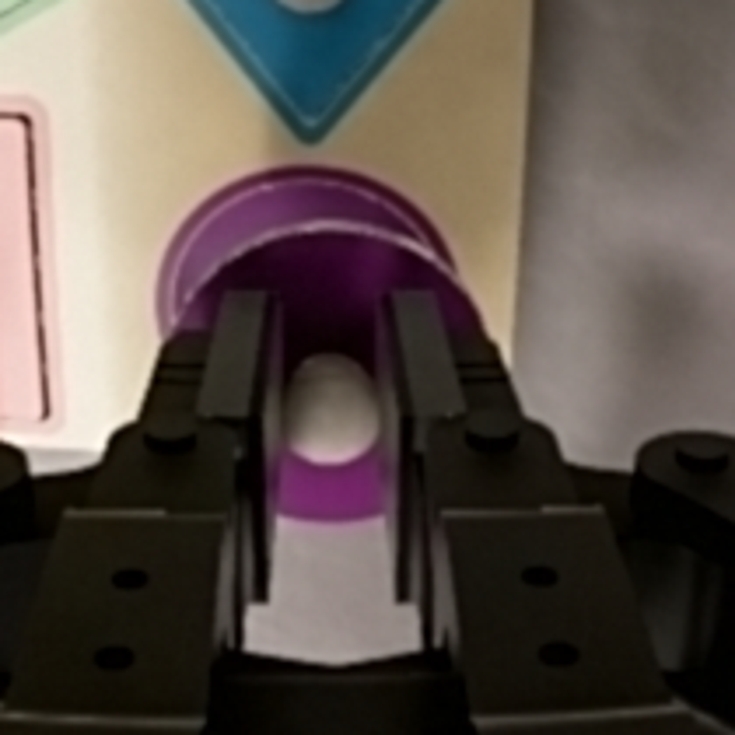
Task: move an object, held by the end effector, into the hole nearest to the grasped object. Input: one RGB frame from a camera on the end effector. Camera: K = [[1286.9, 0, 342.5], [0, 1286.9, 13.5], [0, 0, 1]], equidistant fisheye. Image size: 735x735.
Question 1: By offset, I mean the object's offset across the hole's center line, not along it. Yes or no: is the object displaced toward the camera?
Yes
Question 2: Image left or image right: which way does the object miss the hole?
Image right
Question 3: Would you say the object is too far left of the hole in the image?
No
